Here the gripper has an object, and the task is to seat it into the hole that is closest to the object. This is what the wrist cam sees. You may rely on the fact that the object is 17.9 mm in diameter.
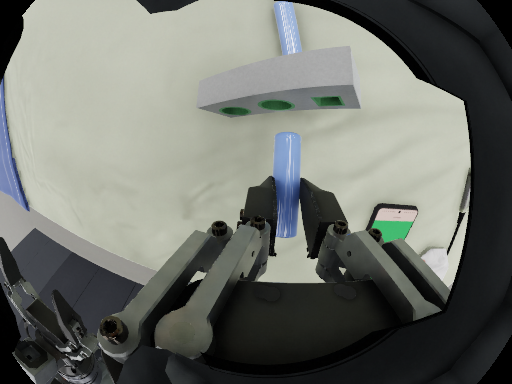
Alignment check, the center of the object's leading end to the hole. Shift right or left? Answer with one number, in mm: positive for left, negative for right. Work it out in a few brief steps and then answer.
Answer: Leading end at (287,135), hole at (276,105)
Gap along the axis ≈ 19.8 mm
Pushed straight in, it lands at (288,107)
Its miss has a component of 12.6 px right
Scale that way ≈ 1.5 px/mm
Offset = 12.6 / 1.5 = 8.4 mm
Answer: 8.4

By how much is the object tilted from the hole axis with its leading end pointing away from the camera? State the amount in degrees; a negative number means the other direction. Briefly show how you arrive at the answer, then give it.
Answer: If it were straight, the object would be seen about 81° from end-on
It's seen about 71° from end-on
Its back end leans 81 - 71 = 10° towards the camera, so its leading end points away from the camera
Answer: 10

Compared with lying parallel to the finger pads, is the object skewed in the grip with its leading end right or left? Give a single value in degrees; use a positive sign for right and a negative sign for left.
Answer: 0

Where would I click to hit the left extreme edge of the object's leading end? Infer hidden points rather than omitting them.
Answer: (274,135)

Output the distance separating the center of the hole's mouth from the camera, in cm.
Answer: 13.7 cm

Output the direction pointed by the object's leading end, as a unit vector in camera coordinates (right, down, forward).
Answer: [0.06, -1.00, 0.04]
